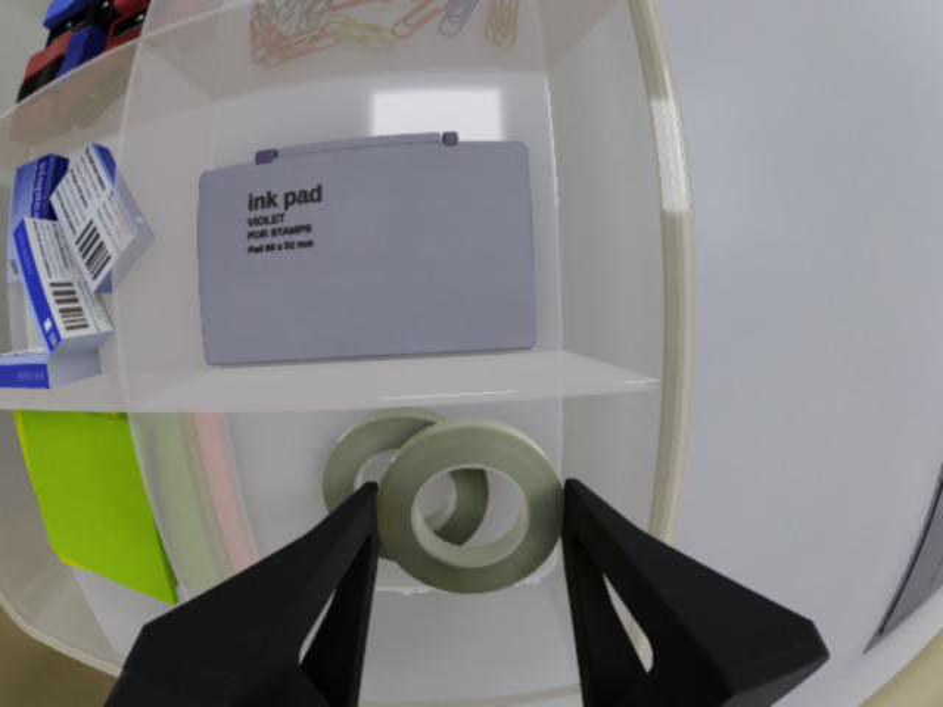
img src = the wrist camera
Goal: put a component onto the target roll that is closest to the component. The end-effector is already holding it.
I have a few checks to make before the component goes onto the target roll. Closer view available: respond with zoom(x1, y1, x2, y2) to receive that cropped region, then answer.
zoom(270, 250, 710, 690)
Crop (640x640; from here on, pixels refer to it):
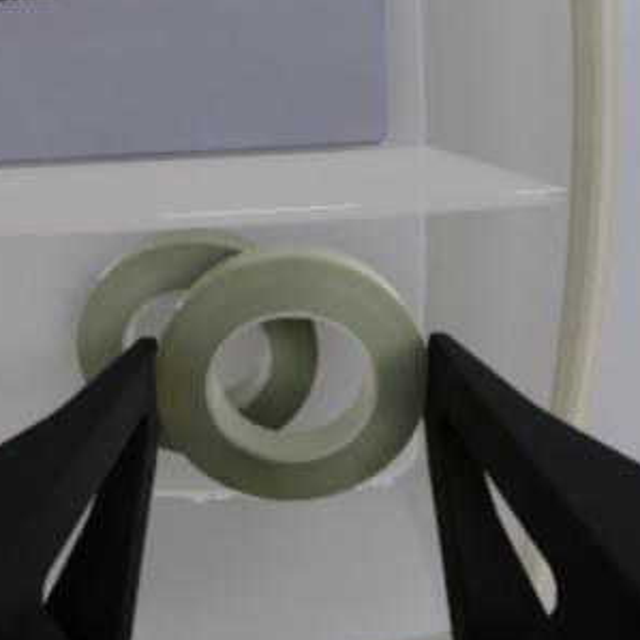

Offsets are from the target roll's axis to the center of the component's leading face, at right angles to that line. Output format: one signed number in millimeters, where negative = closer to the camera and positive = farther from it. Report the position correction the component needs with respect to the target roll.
1.2

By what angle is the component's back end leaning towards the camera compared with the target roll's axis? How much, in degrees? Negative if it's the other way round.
4

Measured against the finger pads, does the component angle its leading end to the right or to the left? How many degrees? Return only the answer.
0°

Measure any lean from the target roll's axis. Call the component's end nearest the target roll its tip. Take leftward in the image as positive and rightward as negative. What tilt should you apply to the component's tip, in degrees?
4°

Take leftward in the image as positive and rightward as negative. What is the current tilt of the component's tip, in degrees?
-4°

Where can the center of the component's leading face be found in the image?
[291, 369]

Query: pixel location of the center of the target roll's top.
[196, 358]

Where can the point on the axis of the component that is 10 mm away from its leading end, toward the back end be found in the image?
[291, 390]

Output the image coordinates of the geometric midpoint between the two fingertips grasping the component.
[291, 363]

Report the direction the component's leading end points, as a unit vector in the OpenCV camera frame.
[-0.01, -0.07, 1.00]

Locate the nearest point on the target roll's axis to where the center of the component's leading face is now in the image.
[193, 374]

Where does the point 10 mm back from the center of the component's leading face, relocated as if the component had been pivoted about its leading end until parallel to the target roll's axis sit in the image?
[295, 394]

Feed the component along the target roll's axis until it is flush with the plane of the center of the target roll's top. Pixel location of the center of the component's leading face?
[288, 353]
